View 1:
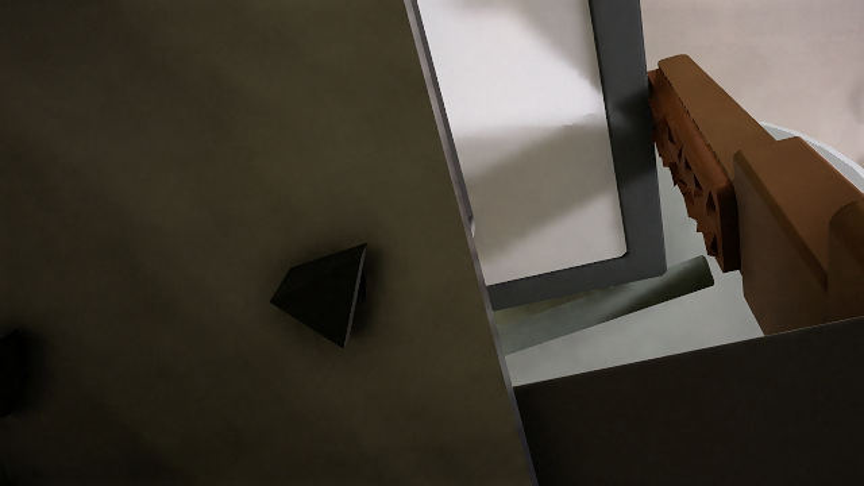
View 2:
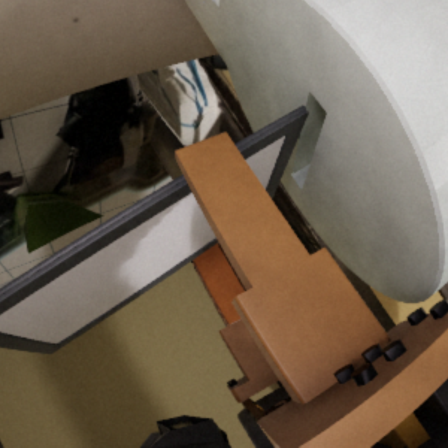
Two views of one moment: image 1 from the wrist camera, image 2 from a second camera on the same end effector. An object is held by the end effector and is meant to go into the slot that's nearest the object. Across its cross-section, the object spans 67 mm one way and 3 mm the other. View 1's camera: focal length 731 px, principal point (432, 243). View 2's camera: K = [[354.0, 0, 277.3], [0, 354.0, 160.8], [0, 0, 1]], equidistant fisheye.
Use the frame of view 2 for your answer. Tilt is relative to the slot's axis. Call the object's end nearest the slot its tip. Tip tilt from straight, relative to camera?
15.9° away from the camera.
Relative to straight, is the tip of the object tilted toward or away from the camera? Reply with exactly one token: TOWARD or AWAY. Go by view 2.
AWAY
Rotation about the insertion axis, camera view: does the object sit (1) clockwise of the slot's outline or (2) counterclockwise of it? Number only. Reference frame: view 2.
2
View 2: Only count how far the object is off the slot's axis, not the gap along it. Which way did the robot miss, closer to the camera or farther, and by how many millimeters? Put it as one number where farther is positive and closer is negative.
+3.5 mm
